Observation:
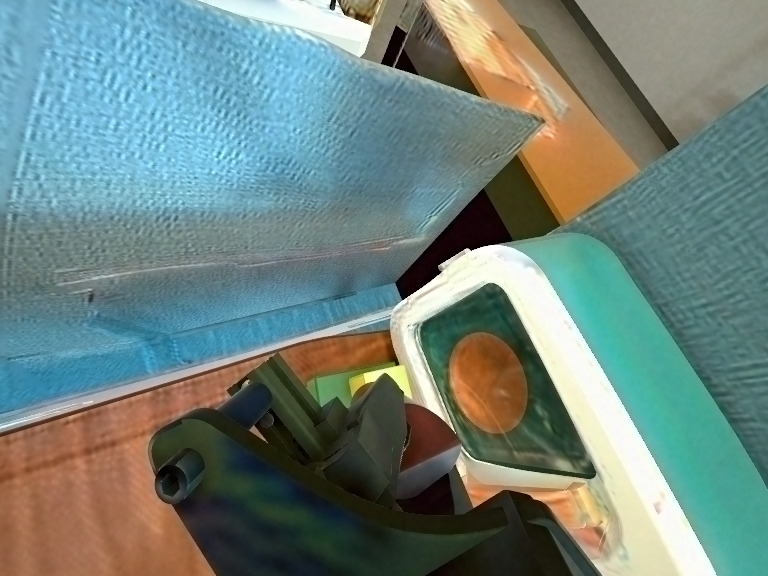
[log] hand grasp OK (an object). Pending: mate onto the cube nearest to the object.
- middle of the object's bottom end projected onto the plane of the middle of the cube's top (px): (366, 408)
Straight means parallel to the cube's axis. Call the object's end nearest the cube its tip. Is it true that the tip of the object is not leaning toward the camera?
Yes
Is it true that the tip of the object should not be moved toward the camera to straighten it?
No
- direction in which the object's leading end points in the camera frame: [-0.20, 0.19, 0.96]
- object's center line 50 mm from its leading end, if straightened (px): (422, 404)
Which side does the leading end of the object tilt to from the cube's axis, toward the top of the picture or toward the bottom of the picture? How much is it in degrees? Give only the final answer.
up, 11 degrees
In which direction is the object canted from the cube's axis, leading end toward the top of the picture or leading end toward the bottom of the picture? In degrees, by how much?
up, 11 degrees
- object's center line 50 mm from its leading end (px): (397, 434)
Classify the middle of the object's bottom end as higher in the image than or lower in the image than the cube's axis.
lower
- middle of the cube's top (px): (390, 393)
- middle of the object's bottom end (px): (374, 407)
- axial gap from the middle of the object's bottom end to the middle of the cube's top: 13.2 mm
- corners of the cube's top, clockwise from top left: (362, 373), (404, 363), (417, 412), (373, 426)
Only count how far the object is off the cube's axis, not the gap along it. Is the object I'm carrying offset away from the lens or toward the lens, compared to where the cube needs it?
It's offset toward the lens.
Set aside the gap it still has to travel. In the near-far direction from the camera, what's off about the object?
It's too near the camera.
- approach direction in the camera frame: [-0.40, 0.37, 0.84]
